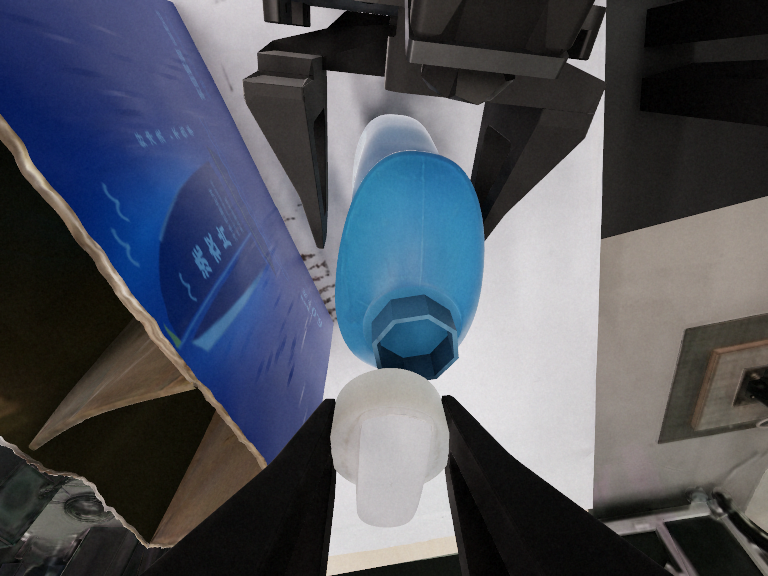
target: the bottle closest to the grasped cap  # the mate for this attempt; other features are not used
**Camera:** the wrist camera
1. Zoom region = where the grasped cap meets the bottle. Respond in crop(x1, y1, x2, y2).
crop(250, 290, 520, 560)
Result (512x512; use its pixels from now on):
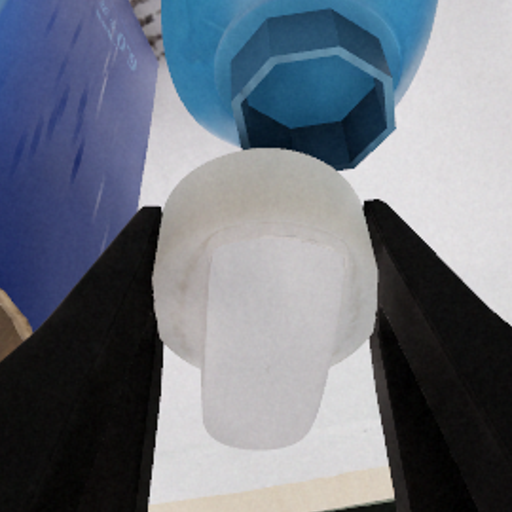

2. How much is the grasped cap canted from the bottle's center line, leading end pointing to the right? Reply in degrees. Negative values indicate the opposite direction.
0

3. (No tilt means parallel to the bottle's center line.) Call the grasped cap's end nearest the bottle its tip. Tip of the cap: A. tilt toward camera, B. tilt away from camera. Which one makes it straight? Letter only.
A

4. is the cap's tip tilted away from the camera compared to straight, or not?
yes

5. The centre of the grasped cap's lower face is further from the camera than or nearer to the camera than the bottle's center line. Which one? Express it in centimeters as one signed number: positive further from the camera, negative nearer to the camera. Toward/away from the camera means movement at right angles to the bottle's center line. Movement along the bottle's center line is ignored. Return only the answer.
1.38

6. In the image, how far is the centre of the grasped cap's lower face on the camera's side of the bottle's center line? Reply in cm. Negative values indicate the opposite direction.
-1.38

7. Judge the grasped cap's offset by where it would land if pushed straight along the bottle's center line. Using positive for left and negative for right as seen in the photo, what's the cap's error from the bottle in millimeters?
+10.0 mm

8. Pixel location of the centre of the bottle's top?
[315, 116]

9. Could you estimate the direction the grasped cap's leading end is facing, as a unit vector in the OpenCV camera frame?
[-0.02, -0.44, 0.90]

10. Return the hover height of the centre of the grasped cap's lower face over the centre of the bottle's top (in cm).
0.90

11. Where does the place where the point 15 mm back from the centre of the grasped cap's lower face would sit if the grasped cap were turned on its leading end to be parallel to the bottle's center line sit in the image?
[267, 317]

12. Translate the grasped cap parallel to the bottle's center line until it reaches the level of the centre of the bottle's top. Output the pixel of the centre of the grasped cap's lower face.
[260, 186]

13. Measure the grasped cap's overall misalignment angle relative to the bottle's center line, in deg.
4
